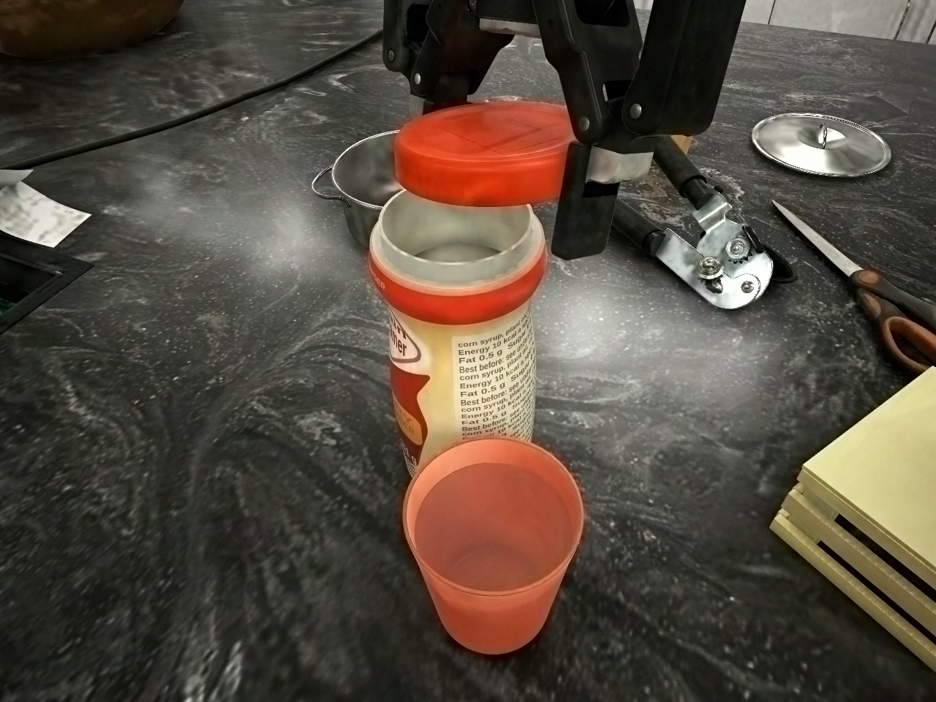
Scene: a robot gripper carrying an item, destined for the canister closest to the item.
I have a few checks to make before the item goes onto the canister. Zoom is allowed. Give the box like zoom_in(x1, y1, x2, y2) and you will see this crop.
zoom_in(320, 10, 720, 410)
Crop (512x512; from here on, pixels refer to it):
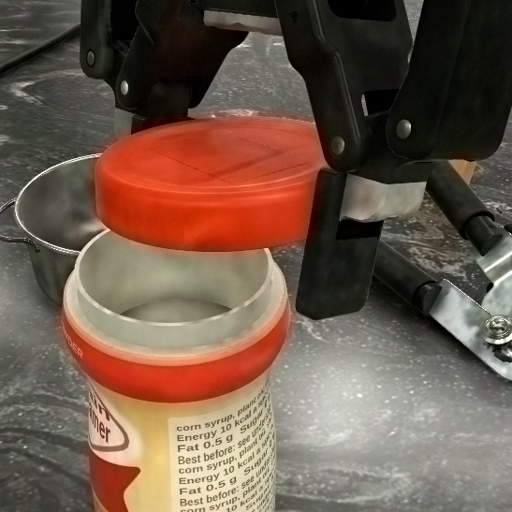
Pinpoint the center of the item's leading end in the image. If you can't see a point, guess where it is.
[227, 200]
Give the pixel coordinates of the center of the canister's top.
[173, 263]
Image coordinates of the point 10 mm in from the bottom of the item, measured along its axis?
[226, 165]
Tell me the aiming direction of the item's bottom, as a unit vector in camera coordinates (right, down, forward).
[0.05, 0.82, 0.57]
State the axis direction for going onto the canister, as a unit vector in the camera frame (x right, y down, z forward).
[0.02, 0.71, 0.71]
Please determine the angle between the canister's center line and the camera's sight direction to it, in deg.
56.5°
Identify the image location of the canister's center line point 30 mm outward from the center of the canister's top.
[170, 178]
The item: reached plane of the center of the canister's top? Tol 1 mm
No
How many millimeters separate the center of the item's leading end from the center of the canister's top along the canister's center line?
30.6 mm
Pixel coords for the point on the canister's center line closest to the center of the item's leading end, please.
[170, 176]
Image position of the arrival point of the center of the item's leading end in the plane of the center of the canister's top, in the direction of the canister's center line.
[226, 289]
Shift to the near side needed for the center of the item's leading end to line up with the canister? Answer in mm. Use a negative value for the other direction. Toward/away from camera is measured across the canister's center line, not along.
-14.6
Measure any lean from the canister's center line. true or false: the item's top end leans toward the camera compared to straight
false
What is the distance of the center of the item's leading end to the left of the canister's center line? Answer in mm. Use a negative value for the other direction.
-16.5
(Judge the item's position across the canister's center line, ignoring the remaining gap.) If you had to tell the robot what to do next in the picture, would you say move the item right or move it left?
I'd say move it left.
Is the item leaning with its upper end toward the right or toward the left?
Its upper end is leaning toward the left.
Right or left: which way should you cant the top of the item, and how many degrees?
Right, 1.6 degrees
